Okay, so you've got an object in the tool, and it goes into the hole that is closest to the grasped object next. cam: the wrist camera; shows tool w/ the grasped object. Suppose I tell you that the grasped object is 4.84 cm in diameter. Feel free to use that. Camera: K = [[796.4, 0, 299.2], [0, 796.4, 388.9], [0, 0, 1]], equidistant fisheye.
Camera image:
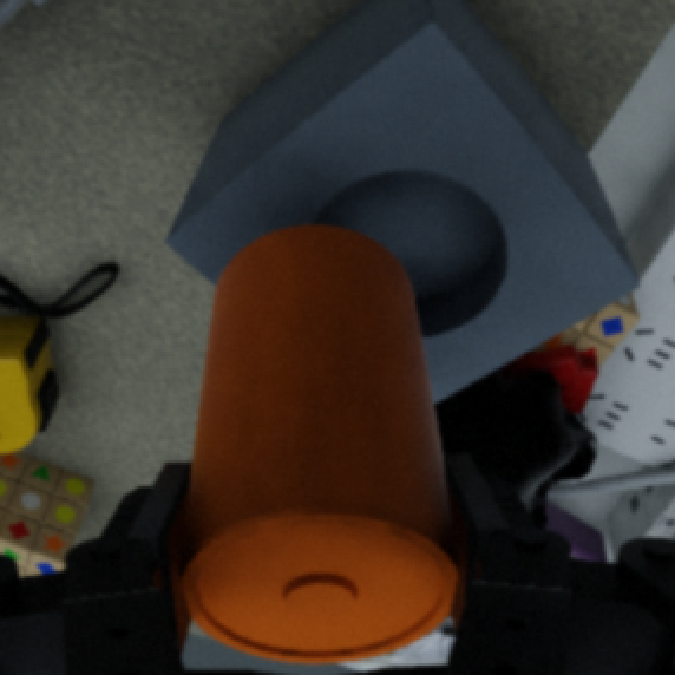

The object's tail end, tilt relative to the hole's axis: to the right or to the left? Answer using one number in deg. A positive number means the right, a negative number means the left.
6

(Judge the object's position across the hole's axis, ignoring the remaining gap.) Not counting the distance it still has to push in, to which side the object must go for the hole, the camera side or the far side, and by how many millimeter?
To the camera side, 1.9 mm.

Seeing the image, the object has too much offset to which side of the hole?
The left

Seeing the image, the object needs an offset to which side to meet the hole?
The right

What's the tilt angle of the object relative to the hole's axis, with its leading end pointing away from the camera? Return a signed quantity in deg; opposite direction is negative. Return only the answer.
1
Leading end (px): [314, 309]
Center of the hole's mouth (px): [407, 260]
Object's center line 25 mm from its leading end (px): [315, 378]
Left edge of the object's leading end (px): [213, 308]
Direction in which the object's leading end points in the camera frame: [0.00, -0.68, 0.73]
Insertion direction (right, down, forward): [0.11, -0.68, 0.73]
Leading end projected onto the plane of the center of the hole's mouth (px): [321, 259]
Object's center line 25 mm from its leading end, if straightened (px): [303, 379]
